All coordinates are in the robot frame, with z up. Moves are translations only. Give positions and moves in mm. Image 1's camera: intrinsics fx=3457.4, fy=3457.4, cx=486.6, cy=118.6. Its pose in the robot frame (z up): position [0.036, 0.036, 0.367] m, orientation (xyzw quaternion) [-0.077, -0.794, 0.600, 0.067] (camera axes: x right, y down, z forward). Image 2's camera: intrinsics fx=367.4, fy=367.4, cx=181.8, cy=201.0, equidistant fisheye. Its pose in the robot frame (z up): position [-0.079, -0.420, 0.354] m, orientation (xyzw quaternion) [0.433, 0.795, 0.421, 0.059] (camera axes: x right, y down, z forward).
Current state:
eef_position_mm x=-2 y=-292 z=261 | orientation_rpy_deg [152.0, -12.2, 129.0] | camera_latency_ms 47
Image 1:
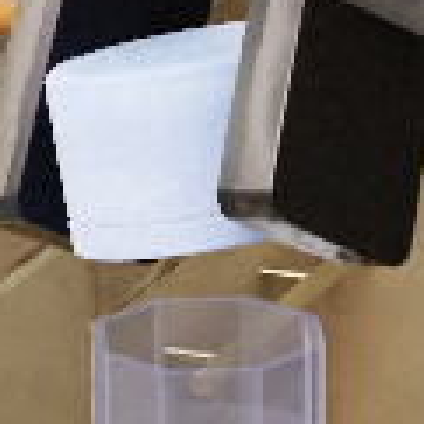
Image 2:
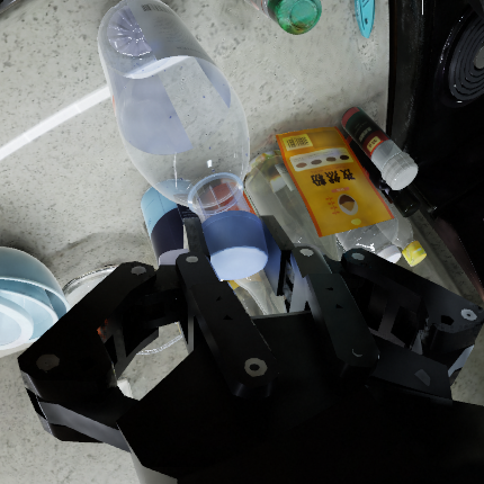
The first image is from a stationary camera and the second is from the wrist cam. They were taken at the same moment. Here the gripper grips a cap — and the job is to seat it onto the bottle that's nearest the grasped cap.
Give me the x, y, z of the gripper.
x=-2 y=-292 z=261
